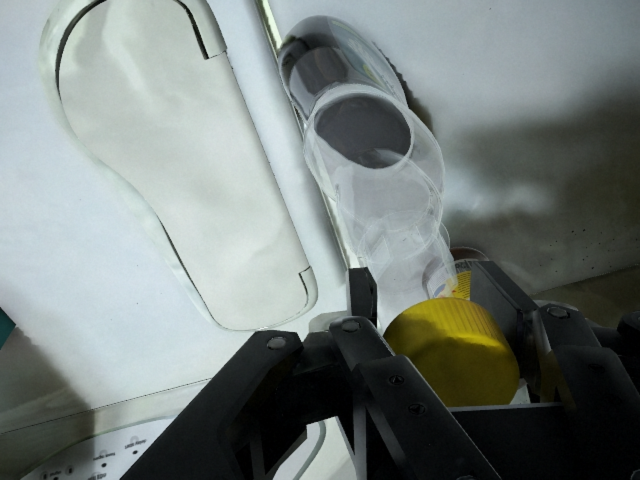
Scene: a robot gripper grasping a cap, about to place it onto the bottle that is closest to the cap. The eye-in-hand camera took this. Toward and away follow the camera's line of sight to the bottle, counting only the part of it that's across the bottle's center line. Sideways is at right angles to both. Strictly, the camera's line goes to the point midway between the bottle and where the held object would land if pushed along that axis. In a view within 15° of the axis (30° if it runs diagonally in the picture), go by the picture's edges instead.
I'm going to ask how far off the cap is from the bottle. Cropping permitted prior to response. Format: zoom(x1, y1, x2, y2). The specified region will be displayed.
zoom(340, 200, 600, 460)
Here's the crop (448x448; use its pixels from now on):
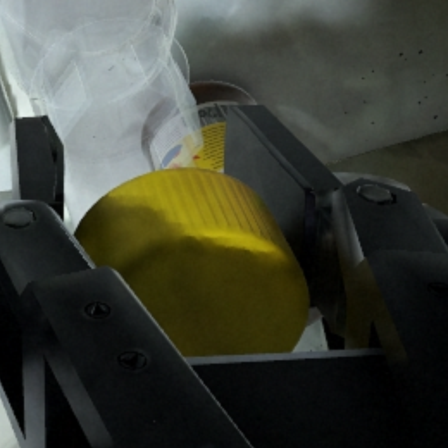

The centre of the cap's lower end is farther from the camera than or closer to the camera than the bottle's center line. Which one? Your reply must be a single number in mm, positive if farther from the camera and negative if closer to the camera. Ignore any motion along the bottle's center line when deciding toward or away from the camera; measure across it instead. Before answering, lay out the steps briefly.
Leading end at [171, 253], bottle at [130, 143]
Gap along the axis ≈ 26.8 mm
Pushed straight on, it lands at [132, 149]
Its miss has a component of 6.3 px farther from the camera
Scale that way ≈ 3.87 px/mm
Offset = 6.3 / 3.87 = 1.6 mm
Answer: 1.6

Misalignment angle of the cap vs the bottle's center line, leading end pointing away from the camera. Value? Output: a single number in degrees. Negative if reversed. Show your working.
If it were straight, the cap would be seen about 50° from end-on
It's seen about 41° from end-on
Its back end leans 50 - 41 = 9° closer to the camera, so its leading end points farther from the camera
Answer: 9

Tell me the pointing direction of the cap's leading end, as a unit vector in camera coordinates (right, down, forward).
[-0.02, -0.45, 0.89]

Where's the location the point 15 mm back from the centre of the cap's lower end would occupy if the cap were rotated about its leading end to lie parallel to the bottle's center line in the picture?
[198, 327]
